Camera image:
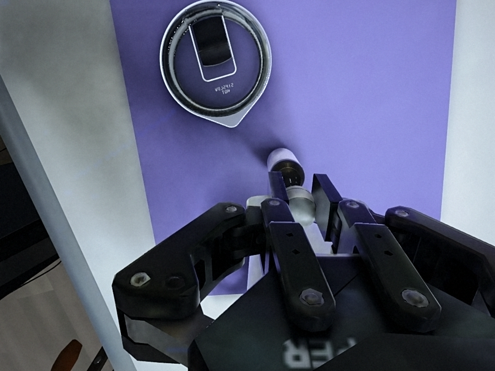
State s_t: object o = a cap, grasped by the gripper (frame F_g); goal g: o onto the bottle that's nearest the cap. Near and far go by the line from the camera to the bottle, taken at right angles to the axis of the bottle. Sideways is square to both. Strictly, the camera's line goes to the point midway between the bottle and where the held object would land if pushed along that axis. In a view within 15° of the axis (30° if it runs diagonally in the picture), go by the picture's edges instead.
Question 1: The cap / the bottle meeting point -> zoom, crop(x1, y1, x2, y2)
crop(230, 140, 330, 240)
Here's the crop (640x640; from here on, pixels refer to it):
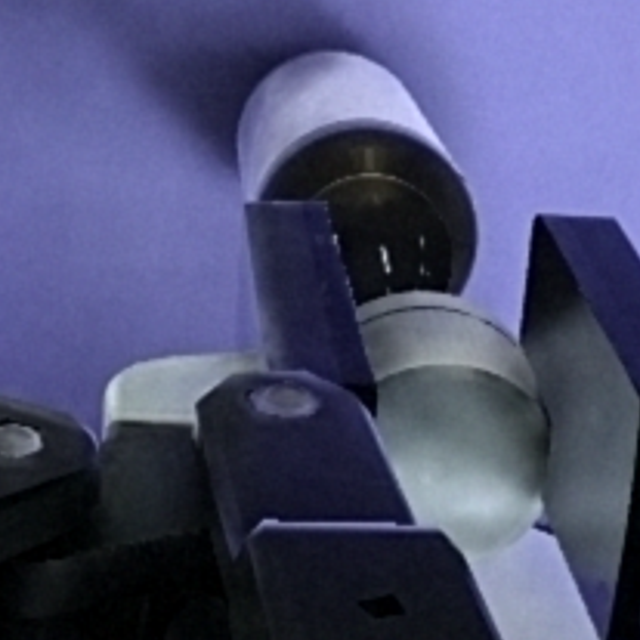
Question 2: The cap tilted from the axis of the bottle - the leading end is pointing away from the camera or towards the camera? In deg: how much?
11° towards
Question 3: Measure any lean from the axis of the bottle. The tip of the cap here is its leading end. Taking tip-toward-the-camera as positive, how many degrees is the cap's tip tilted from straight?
11 degrees
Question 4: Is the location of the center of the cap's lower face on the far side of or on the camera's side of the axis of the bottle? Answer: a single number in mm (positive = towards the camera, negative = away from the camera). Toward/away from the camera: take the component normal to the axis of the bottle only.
-7.8
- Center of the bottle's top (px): (372, 261)
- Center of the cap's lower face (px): (411, 397)
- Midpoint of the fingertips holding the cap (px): (416, 311)
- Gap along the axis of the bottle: 20.5 mm
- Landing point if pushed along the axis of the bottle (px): (390, 333)
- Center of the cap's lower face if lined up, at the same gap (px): (391, 317)
